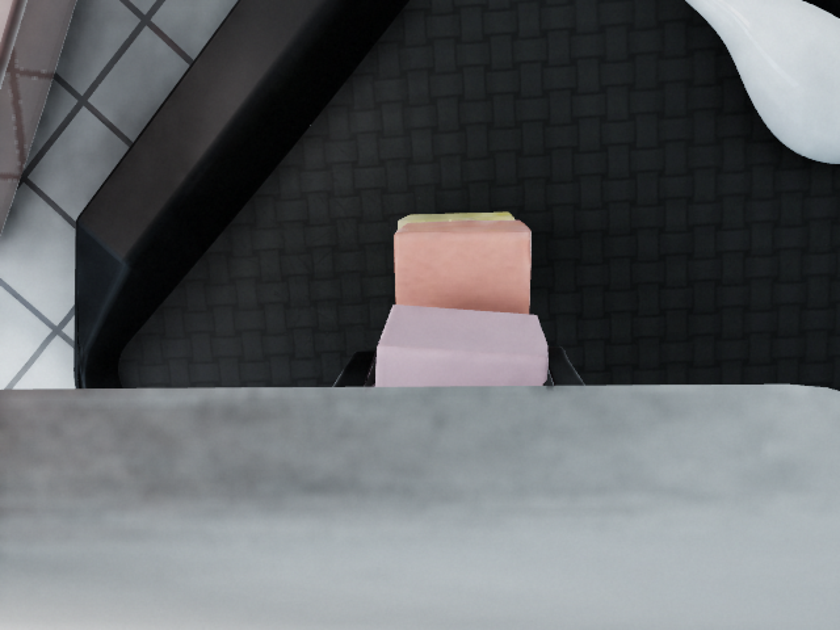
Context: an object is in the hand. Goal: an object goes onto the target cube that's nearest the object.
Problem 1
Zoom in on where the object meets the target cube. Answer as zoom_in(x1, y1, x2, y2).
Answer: zoom_in(300, 140, 760, 600)
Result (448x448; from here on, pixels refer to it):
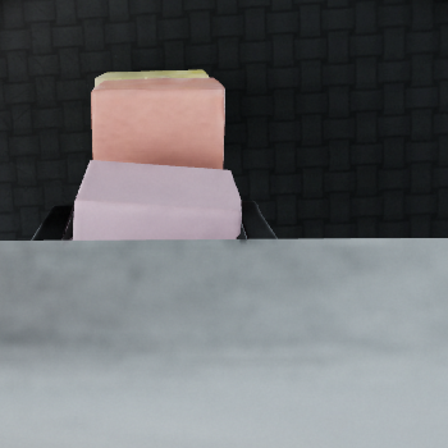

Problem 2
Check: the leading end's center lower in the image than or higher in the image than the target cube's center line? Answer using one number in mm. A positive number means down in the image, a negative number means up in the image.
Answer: 16.4

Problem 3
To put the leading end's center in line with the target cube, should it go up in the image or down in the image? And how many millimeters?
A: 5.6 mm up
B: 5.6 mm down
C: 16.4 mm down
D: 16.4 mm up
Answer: D

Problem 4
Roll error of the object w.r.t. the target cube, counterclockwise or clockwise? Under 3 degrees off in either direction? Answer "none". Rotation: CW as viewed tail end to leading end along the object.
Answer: clockwise

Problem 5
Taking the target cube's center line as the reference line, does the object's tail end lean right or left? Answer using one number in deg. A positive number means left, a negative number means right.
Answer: -1.0

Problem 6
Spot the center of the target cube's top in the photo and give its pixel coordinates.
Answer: [158, 154]

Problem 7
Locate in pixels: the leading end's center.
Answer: [154, 231]

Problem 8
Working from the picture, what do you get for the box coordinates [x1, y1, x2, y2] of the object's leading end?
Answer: [82, 158, 231, 300]

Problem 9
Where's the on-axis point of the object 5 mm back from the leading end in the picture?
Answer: [154, 238]

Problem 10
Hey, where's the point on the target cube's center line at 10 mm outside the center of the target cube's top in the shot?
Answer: [157, 161]

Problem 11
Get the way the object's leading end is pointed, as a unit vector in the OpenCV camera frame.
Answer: [0.06, -0.25, 0.97]

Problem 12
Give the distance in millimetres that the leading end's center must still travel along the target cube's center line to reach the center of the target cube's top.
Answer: Hard to tell when looking along the axis: probably 10 to 31 mm. A side view would settle it.

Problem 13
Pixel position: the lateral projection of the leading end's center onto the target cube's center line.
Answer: [157, 165]

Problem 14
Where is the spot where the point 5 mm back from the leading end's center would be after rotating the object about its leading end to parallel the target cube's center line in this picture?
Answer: [154, 236]

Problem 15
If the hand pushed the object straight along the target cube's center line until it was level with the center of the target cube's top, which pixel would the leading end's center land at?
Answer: [156, 216]
